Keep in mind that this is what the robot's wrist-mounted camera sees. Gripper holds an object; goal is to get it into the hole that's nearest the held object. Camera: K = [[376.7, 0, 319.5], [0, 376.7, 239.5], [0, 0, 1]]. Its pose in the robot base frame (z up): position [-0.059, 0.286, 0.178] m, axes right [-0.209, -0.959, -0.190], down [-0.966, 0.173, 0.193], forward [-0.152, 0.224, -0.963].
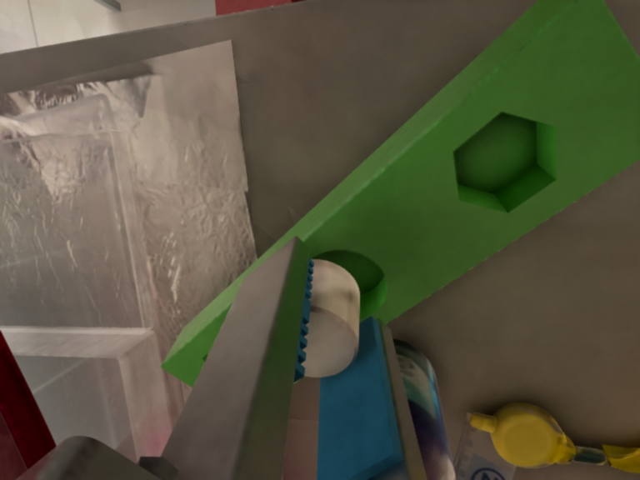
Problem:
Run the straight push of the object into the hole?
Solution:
Not yet. Move the object 8 mm right and 2 mm away from the camera. Then guide it straight in.

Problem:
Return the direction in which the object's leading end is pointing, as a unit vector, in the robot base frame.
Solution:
[0.32, 0.00, -0.95]

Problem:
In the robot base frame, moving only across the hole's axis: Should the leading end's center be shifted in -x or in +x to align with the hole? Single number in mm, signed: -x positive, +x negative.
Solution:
+5

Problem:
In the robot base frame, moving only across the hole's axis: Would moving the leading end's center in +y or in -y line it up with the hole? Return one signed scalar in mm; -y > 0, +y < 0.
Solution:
+6

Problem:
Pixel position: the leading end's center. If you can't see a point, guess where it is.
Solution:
(319, 293)

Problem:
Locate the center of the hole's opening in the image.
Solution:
(343, 287)

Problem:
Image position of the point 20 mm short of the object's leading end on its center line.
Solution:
(310, 337)

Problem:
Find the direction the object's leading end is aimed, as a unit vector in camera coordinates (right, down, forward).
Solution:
[0.11, -0.50, 0.86]

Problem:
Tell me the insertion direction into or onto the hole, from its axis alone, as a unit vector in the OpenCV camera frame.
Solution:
[0.11, -0.50, 0.86]

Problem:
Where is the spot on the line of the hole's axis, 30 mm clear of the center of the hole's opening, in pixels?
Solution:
(337, 352)

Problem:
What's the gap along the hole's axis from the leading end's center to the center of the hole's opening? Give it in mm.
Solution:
8 mm

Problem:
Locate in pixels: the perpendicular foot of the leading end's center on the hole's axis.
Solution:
(341, 302)

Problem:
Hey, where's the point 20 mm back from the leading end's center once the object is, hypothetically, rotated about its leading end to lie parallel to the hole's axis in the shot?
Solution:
(311, 338)

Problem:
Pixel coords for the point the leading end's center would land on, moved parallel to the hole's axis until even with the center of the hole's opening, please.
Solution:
(321, 278)
